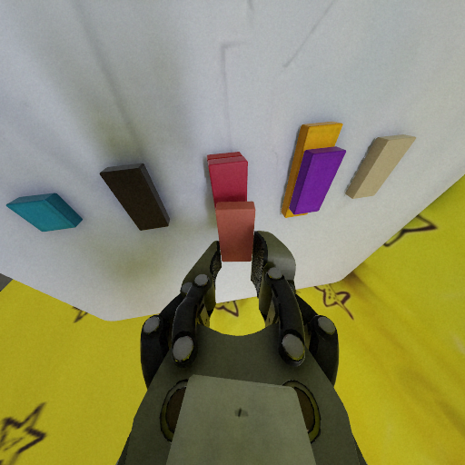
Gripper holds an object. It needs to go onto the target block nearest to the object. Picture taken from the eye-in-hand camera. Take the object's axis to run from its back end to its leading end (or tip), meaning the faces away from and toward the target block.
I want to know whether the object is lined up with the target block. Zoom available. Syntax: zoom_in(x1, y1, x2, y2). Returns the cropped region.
zoom_in(150, 150, 300, 300)
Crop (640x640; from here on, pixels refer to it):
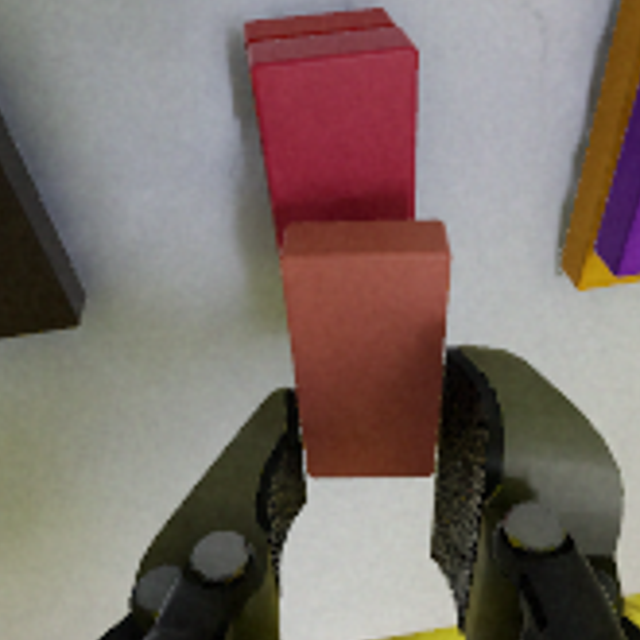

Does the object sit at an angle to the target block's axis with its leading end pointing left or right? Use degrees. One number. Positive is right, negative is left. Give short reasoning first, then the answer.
Leading end at (367, 344)
10 mm back along its center line: (368, 376)
If it were straight, that would be at (376, 378)
The difference has a component of 7.7 px left
At about 4.94 px/mm, that's 7.7 / 4.94 = 1.6 mm
Its back end leans asin(1.6 / 10) = 9° that way, so its leading end points right
Final answer: +9

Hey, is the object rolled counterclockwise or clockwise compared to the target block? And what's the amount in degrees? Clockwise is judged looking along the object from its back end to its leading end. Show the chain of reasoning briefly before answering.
Across its leading end, its midline runs from (299, 346) to (436, 343)
Matched to the target block, that would run from (299, 347) to (436, 342)
So it's rolled about 1° clockwise
Final answer: 1 deg clockwise

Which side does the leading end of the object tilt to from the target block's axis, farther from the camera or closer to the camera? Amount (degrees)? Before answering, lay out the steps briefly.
If it were straight, the object would be seen about 45° from end-on
It's seen about 39° from end-on
Its back end leans 45 - 39 = 6° closer to the camera, so its leading end points farther from the camera
Final answer: 6 deg farther

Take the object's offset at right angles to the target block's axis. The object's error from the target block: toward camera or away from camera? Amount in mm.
Away from camera, 24.0 mm.

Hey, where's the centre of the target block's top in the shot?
(346, 210)

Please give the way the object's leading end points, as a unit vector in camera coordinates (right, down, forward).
[0.01, -0.64, 0.77]

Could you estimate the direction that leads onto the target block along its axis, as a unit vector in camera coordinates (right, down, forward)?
[-0.17, -0.69, 0.71]

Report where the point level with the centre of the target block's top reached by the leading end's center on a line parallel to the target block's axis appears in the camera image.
(355, 301)
